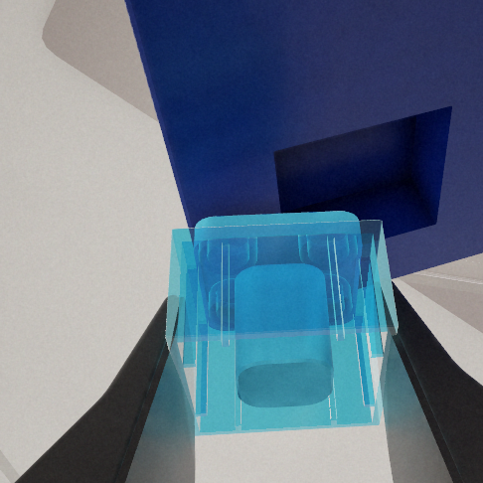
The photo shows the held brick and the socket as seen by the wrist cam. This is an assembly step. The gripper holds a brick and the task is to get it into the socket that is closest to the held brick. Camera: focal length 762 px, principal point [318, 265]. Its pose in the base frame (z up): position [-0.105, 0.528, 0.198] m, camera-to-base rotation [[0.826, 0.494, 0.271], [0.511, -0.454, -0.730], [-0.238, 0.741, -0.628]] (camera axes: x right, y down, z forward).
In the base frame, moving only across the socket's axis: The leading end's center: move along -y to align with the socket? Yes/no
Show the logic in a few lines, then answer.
Move right ≈ 19.2 mm, along [0.56, 0.67, -0.49]
Move farther from the camera ≈ 10.4 mm, along [0.68, -0.71, -0.19]
y: 19.2 × 0.67 + 10.4 × -0.71 = 5.5 mm
Answer: No
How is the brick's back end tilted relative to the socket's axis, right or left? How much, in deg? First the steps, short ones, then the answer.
Leading end at [278, 261]
20 mm back along its center line: [284, 364]
If it were straight, that would be at [314, 358]
The difference has a component of 29.4 px left
At about 6.39 px/mm, that's 29.4 / 6.39 = 4.6 mm
Its back end leans asin(4.6 / 20) = 13° that way, so its leading end points right
Answer: 13° left
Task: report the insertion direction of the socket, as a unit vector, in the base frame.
[-0.47, -0.23, -0.85]
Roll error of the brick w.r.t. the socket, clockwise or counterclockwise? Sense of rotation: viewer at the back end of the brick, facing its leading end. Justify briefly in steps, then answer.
Across its leading end, its midline runs from [201, 265] to [355, 258]
Matched to the socket, that would run from [201, 268] to [355, 255]
So it's rolled about 3° clockwise
Answer: Clockwise
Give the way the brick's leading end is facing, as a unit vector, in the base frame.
[-0.29, -0.11, -0.95]
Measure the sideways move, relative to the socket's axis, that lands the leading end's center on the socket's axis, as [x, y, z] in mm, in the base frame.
[17.8, 5.5, -11.4]
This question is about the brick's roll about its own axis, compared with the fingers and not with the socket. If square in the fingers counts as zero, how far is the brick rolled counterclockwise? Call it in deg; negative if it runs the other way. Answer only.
-2
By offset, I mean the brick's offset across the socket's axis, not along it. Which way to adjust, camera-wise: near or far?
Far.
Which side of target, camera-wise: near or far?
Near.
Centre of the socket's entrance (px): [363, 191]
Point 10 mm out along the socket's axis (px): [382, 229]
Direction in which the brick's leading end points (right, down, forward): [-0.07, -0.80, 0.60]
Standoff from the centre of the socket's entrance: 15.2 mm
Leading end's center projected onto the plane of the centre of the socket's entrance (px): [255, 199]
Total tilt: 14°
